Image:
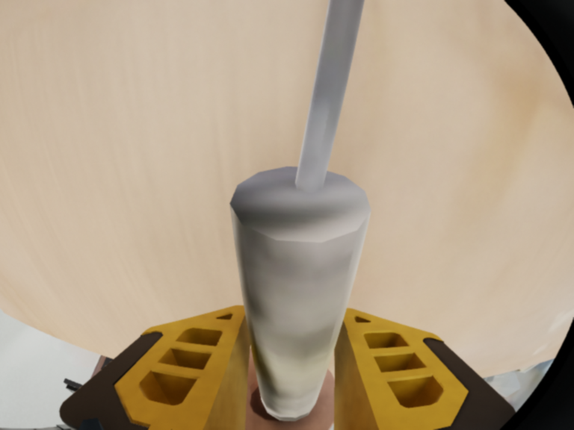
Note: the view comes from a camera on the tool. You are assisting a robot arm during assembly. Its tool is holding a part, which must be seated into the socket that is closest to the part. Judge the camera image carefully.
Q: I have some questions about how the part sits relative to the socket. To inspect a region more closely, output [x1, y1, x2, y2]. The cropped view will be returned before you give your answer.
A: [210, 230, 410, 430]
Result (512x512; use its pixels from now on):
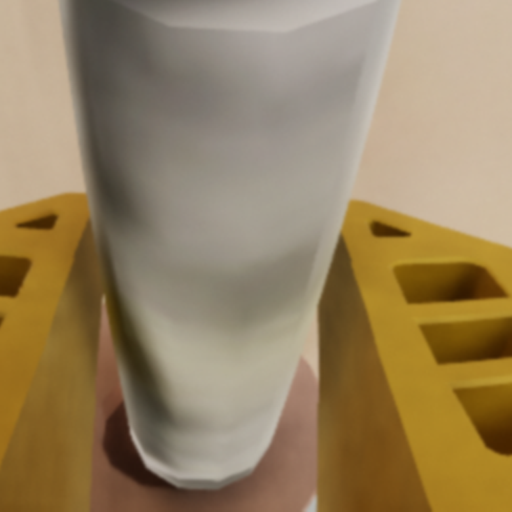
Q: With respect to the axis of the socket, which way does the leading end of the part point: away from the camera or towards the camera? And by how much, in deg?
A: Away, 1°
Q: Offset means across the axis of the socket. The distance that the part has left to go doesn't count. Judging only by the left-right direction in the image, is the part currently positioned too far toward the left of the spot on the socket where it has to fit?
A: No
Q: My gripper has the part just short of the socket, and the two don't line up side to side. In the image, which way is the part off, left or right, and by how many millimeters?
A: Right, 7 mm
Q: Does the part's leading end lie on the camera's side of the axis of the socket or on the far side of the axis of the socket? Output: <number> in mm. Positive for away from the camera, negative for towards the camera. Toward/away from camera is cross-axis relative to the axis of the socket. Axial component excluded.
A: -1
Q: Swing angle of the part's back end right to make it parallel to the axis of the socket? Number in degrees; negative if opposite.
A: -1
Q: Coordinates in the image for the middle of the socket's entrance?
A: (167, 425)
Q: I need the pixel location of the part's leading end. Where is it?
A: (201, 427)
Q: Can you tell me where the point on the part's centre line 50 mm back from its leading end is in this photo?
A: (215, 318)
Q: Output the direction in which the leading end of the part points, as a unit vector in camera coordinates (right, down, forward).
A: [-0.03, 0.81, 0.58]
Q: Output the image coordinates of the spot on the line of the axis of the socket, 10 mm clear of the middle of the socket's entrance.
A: (166, 408)
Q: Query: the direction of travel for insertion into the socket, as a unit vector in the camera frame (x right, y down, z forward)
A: [-0.02, 0.82, 0.57]
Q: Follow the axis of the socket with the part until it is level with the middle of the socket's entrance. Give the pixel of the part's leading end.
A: (201, 430)
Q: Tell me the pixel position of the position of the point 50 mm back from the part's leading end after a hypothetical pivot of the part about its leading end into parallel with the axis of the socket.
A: (211, 311)
